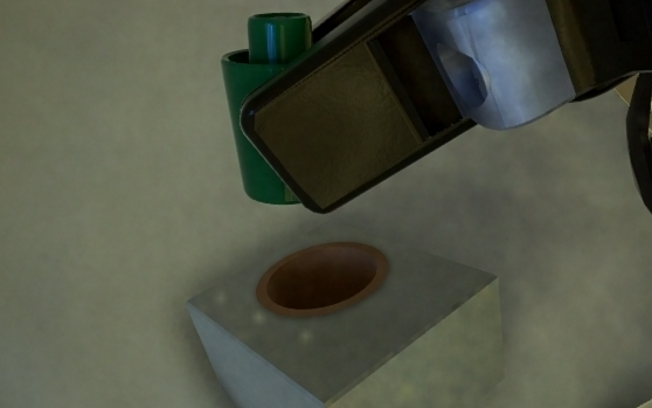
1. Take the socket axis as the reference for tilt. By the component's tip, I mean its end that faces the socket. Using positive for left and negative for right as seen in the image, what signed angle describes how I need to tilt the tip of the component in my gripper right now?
-12°
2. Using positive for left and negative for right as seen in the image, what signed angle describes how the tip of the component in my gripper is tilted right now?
12°
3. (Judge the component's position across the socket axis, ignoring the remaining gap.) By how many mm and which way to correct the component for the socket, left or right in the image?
2 mm right
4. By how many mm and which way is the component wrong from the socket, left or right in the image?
2 mm left
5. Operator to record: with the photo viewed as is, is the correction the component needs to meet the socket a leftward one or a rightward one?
Rightward
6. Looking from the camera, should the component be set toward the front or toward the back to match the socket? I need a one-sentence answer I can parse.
It should be set toward the back.
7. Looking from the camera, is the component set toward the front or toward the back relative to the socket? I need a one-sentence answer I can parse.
It is set toward the front.
